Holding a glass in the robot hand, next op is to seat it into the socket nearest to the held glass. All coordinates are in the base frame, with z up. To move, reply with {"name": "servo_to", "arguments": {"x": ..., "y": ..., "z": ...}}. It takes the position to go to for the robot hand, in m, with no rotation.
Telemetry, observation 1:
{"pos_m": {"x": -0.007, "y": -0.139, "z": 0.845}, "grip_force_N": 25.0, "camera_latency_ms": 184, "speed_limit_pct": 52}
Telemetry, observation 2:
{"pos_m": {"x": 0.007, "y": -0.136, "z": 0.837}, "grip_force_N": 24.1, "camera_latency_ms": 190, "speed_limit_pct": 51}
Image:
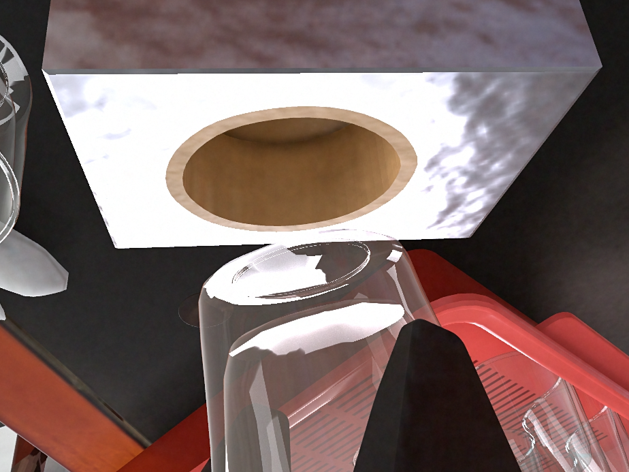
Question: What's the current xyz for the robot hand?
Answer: {"x": 0.007, "y": -0.136, "z": 0.837}
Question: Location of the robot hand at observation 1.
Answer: {"x": -0.007, "y": -0.139, "z": 0.845}
